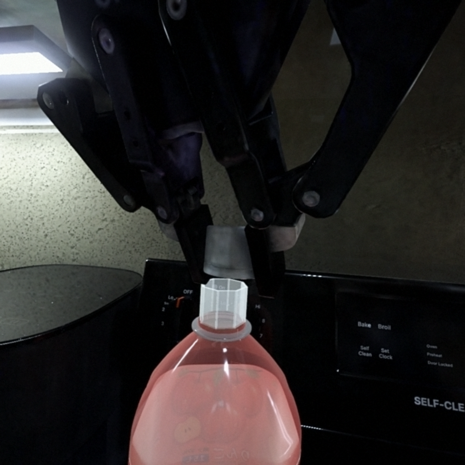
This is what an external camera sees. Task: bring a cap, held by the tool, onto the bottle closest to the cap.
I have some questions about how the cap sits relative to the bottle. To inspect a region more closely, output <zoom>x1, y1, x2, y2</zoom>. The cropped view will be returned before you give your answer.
<zoom>170, 190, 290, 310</zoom>
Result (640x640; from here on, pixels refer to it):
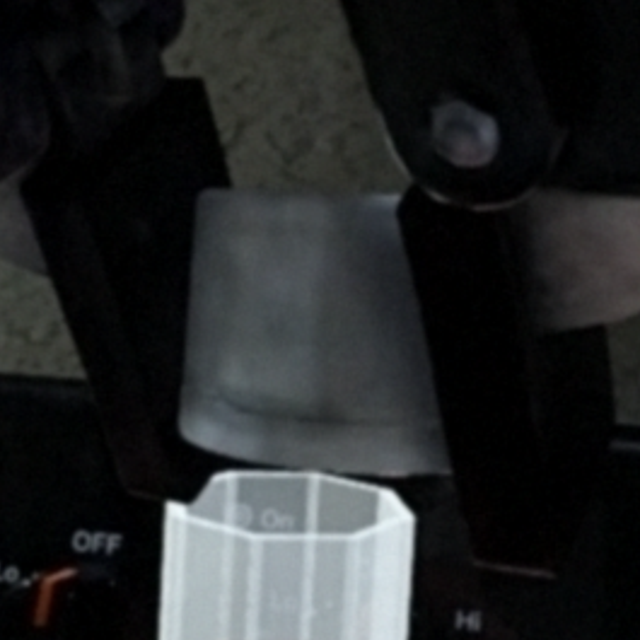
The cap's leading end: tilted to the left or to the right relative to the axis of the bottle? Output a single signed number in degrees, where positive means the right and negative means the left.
0
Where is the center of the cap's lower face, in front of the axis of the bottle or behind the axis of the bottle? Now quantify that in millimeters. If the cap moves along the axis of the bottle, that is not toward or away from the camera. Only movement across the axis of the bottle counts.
11.1 mm in front
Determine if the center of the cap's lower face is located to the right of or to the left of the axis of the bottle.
right
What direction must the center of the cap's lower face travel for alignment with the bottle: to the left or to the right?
left
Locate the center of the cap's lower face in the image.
(345, 439)
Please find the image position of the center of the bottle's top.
(289, 501)
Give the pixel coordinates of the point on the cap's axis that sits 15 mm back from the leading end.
(353, 280)
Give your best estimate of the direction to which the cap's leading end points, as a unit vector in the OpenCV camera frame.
[-0.05, 1.00, 0.02]
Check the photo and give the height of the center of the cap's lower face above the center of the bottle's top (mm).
9.1
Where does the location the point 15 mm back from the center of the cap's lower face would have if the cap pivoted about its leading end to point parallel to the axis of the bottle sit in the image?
(354, 281)
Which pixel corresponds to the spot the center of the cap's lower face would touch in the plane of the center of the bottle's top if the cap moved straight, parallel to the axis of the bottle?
(340, 535)
